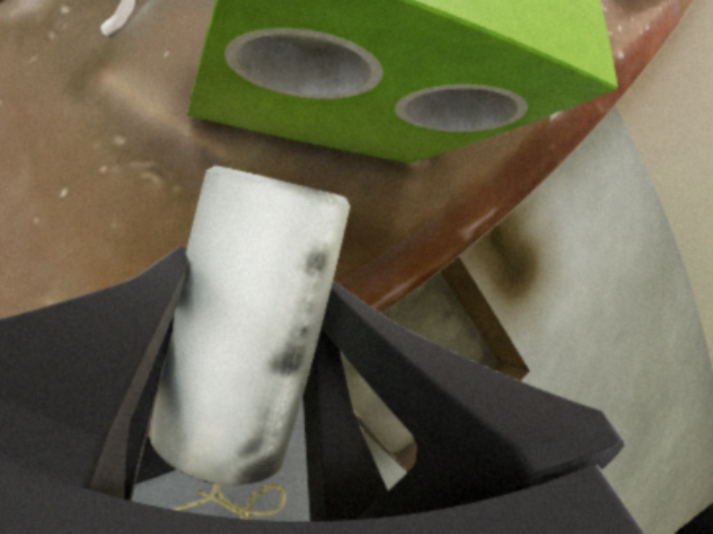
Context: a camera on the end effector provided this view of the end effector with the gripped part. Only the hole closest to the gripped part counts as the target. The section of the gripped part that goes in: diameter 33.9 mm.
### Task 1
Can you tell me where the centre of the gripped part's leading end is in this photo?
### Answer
(279, 182)
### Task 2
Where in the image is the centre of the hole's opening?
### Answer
(302, 68)
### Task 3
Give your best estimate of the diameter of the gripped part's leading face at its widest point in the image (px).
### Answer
147
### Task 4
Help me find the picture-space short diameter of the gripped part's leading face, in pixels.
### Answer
5
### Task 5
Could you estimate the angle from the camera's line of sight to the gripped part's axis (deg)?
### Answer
88
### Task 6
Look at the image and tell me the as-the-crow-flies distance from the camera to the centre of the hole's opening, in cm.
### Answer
10.8 cm
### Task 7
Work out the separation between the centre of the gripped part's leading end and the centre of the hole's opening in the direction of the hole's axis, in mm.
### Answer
30
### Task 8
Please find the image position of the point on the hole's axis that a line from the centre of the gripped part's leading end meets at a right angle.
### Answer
(286, 184)
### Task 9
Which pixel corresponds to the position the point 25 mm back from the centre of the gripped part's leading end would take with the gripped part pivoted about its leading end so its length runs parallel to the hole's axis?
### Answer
(263, 289)
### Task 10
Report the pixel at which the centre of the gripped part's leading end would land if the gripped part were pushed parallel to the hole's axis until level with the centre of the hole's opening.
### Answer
(297, 66)
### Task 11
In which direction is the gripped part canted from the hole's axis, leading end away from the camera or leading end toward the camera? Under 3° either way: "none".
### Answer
Toward
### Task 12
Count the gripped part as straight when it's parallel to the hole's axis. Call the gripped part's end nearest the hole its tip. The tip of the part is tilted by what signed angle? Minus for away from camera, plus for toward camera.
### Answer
+7°
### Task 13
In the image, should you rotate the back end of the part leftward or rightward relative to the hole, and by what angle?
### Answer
Rightward, 5°
